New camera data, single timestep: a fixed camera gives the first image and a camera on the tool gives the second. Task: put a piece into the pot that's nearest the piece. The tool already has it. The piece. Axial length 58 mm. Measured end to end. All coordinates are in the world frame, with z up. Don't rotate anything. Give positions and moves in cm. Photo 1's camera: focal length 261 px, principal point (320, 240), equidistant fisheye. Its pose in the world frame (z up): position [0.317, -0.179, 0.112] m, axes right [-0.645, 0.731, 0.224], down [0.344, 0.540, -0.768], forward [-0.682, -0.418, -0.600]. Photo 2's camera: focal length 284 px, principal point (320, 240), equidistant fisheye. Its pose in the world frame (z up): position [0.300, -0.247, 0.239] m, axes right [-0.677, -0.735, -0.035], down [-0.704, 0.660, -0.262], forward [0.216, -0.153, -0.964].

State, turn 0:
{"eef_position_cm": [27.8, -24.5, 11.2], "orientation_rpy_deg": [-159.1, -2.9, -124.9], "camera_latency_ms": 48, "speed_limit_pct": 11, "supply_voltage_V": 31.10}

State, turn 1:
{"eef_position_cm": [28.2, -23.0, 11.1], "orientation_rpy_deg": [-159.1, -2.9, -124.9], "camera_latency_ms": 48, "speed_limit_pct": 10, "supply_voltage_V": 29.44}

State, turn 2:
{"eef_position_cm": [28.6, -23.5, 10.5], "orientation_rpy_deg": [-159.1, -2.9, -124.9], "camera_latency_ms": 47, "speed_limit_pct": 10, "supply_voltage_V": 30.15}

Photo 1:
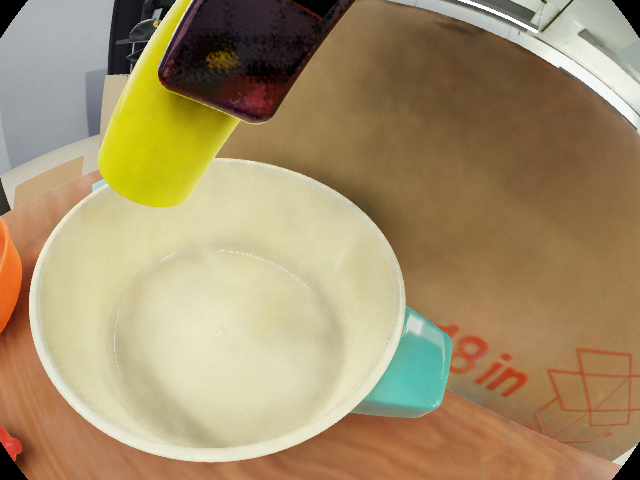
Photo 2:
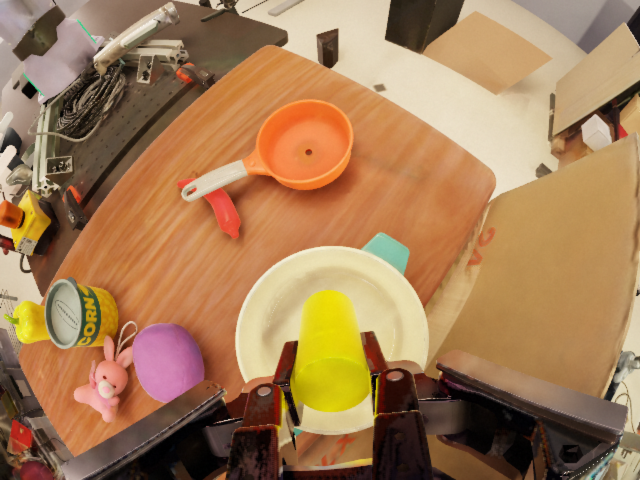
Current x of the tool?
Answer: 28.6 cm
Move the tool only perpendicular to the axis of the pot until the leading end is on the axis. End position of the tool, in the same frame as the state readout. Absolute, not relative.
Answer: [27.1, -22.4, 10.5]
